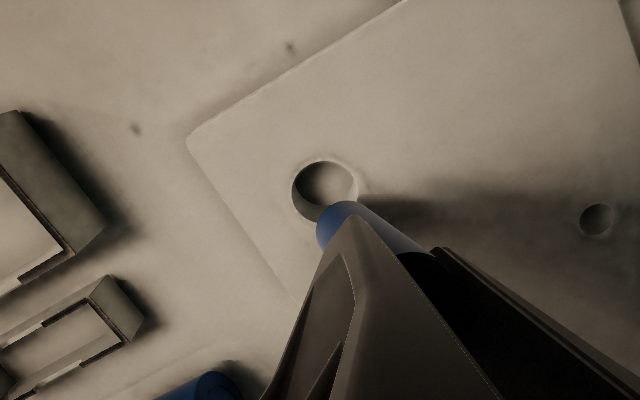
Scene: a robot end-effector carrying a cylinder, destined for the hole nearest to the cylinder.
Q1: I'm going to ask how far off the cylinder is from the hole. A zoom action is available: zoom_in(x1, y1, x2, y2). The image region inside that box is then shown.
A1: zoom_in(260, 100, 440, 280)
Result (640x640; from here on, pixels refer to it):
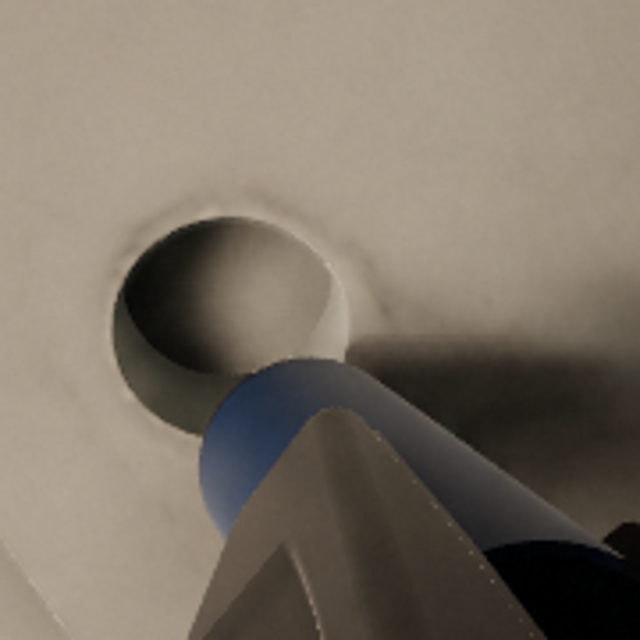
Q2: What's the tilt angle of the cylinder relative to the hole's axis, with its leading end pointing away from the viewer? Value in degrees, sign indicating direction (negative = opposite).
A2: 10
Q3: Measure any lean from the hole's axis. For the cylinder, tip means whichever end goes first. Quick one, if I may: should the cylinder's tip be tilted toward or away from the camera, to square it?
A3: Toward
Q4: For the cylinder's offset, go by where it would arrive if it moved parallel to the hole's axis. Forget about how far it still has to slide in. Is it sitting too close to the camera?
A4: No
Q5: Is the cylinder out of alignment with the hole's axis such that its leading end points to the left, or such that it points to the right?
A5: left
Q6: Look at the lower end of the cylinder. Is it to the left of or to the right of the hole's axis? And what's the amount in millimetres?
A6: 4.3 mm right
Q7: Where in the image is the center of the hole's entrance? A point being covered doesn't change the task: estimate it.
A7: (230, 331)
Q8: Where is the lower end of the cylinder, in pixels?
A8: (306, 464)
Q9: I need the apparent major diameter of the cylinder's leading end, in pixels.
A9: 219
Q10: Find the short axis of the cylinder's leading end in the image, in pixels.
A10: 209
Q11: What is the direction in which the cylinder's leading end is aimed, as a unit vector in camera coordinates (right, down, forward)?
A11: [-0.14, -0.16, 0.98]
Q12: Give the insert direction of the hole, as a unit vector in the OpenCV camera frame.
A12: [-0.01, -0.34, 0.94]
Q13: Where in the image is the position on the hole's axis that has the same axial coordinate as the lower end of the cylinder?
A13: (232, 366)
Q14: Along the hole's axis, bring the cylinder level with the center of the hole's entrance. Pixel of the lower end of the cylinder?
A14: (299, 425)
